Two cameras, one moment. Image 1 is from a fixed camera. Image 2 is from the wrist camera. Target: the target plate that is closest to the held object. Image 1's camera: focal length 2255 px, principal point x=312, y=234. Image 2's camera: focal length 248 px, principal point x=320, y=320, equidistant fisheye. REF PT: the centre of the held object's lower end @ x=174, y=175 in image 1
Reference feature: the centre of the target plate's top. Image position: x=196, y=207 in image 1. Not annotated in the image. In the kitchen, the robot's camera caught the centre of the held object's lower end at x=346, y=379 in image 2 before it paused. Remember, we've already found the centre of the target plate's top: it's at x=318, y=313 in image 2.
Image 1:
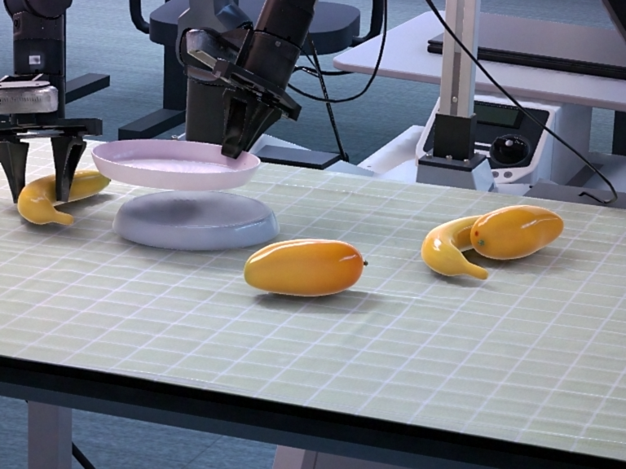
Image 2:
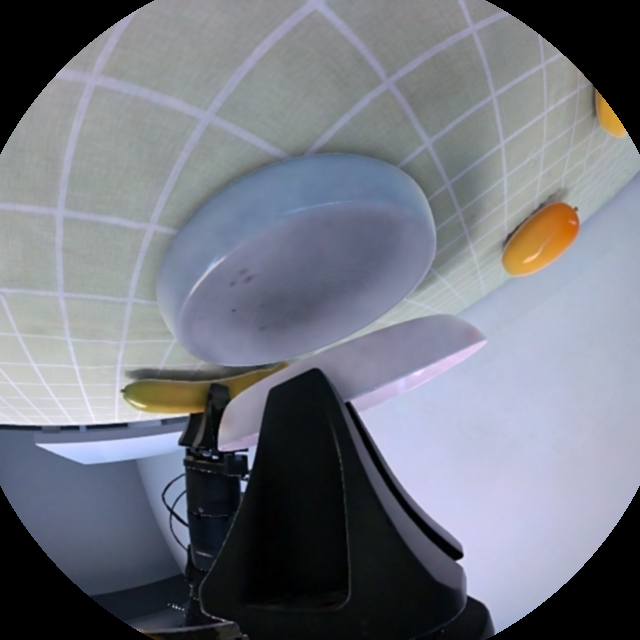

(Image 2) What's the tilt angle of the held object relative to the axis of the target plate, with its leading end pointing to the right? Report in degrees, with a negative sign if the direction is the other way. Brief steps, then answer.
Leading end at x=346, y=379
20 mm back along its center line: x=357, y=405
If it were straight, that would be at x=358, y=405
The difference has a component of 0.5 px to the left
At about 1.49 px/mm, that's 0.5 / 1.49 = 0.3 mm
Its tail end leans asin(0.3 / 20) = 1° that way, so its leading end points to the right
So: 1
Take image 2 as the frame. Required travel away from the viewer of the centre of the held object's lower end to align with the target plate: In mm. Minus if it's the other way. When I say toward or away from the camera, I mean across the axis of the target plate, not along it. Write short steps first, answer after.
Image 2: leading end at x=346, y=379, target plate at x=318, y=313
Image 1: leading end at x=174, y=175, target plate at x=196, y=207
Let g be the gap along the axis, d the offset away from image 2's camera, and s the offset to the right in image 2
s ≈ 0.2 mm
In image 2 it looks 48.6 mm out along the axis: 0.92 g + 0.38 d = 48.6
In image 1 it looks -24.6 mm across the axis (right is positive): -0.83 d + 0.56 s = -24.6
Solving: g = 40.5 mm, d = 29.8 mm
So: -29.8
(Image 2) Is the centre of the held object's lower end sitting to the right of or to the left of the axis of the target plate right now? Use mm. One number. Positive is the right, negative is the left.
0.2
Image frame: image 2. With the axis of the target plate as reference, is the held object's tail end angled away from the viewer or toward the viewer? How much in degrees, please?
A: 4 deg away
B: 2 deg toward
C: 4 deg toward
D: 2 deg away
C
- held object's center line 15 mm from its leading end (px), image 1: x=175, y=162
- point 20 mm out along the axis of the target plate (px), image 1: x=197, y=190
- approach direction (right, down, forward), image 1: [-0.03, 0.96, 0.27]
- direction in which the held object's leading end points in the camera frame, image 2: [-0.34, -0.84, 0.42]
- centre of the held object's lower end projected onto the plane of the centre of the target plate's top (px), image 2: x=325, y=328
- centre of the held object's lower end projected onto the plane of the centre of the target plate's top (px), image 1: x=174, y=211
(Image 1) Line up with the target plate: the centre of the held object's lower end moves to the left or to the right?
right
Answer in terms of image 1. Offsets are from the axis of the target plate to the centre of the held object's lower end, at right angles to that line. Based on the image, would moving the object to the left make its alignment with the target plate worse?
Yes
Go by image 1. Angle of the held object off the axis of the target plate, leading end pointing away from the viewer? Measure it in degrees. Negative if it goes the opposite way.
-3
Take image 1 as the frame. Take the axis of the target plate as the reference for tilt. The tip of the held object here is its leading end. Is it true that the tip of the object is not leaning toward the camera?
No
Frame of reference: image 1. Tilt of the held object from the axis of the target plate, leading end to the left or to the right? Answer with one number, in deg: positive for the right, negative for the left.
-3
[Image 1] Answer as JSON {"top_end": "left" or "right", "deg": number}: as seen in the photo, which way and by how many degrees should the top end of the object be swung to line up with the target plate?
{"top_end": "left", "deg": 3}
